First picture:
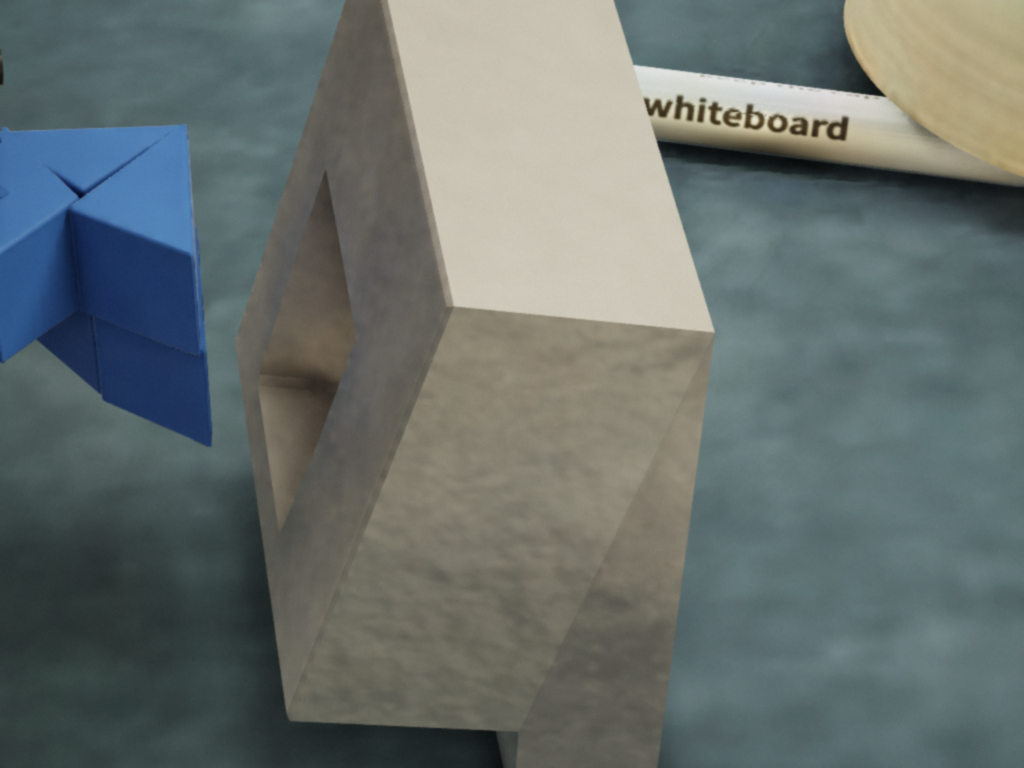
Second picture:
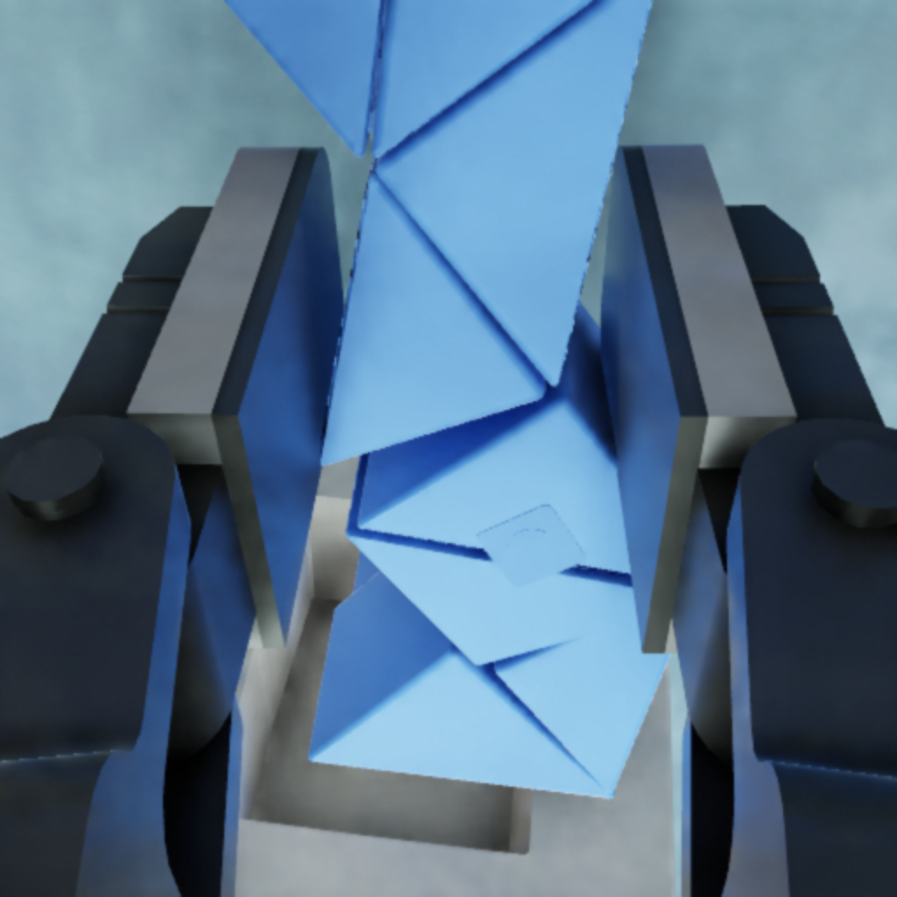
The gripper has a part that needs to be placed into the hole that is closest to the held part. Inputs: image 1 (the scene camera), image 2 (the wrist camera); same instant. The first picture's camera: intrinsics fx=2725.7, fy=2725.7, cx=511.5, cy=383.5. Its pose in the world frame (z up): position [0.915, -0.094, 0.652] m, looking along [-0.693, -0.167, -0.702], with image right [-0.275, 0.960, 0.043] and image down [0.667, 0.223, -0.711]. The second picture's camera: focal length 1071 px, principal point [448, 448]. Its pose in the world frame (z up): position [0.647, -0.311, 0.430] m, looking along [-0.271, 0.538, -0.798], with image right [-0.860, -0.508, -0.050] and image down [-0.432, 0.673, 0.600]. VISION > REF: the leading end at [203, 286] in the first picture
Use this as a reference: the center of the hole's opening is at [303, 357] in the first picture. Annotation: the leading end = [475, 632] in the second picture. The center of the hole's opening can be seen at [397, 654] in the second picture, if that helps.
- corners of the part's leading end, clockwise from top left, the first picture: [189, 119], [202, 246], [216, 449], [204, 321]
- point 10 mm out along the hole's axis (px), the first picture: [246, 351]
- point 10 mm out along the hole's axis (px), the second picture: [399, 619]
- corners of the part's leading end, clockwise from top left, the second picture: [366, 501], [591, 526], [619, 805], [320, 774]
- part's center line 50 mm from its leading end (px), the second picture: [538, 274]
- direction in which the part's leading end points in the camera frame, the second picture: [-0.11, 0.80, 0.59]
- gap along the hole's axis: 17.5 mm
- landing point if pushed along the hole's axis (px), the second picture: [465, 694]
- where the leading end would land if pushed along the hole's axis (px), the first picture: [302, 296]
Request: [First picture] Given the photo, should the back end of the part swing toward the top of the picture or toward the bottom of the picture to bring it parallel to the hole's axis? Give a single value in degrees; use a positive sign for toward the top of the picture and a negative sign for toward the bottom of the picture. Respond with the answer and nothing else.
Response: 10
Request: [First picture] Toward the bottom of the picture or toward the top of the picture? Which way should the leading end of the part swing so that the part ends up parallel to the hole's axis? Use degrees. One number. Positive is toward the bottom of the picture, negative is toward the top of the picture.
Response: 10
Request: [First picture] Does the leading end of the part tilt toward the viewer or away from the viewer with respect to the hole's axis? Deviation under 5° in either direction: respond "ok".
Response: toward
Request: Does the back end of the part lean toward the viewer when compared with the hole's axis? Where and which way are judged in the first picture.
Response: no
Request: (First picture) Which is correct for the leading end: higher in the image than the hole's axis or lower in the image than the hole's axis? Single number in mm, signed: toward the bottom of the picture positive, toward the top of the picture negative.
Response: -10.4
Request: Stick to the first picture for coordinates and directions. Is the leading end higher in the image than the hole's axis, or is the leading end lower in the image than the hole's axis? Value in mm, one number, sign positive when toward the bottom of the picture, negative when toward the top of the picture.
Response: -10.4
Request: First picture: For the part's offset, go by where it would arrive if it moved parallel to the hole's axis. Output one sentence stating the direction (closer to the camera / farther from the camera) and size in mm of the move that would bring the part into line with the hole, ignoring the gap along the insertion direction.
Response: Move it 4.0 mm closer to the camera.
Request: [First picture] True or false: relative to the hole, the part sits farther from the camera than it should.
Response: True
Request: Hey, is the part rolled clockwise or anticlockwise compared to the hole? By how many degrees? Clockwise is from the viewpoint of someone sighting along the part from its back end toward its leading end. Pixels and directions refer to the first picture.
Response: anticlockwise, 2°
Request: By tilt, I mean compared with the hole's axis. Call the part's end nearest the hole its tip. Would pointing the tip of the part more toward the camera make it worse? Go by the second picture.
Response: Yes
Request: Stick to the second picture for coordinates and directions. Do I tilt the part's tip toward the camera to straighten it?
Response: No.
